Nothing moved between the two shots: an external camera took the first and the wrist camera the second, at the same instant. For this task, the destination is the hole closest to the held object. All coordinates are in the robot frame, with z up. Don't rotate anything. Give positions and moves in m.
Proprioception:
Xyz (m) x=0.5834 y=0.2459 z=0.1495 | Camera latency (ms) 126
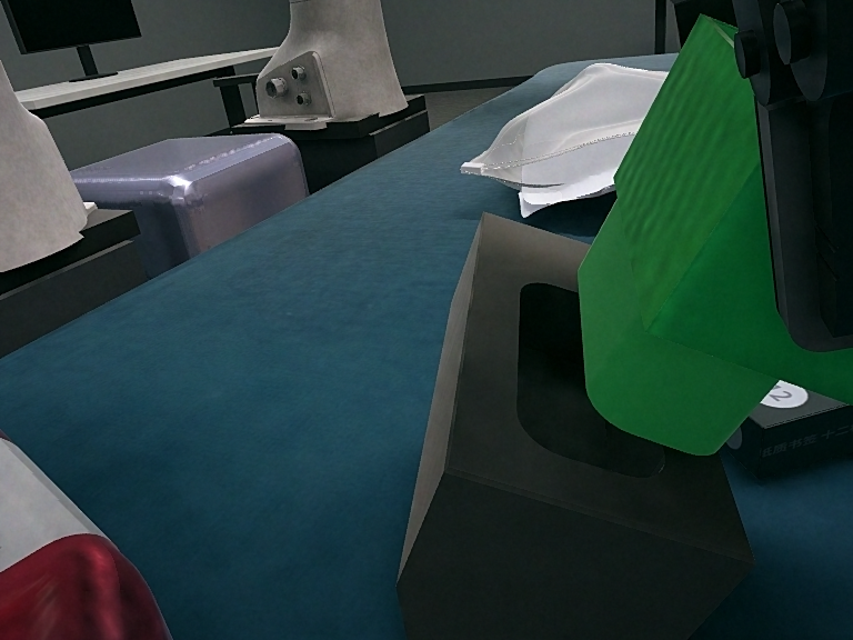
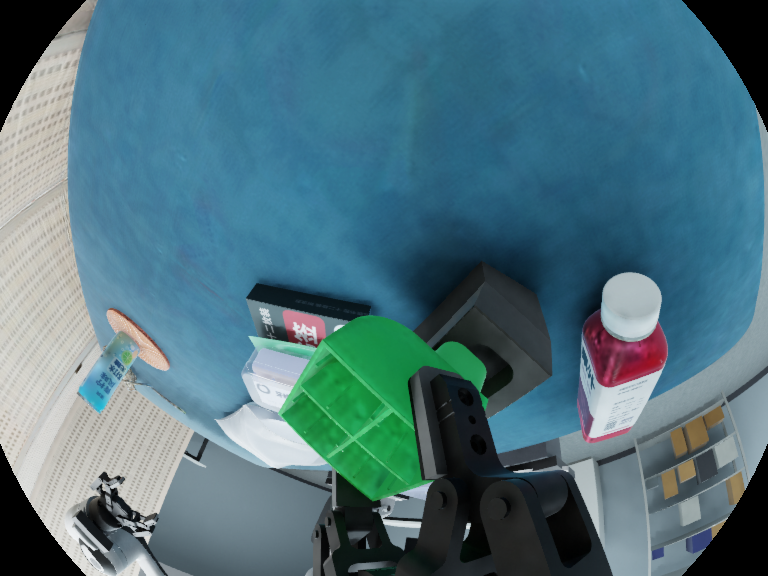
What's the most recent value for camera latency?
126 ms
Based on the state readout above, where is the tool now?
x=0.5834 y=0.2459 z=0.1495
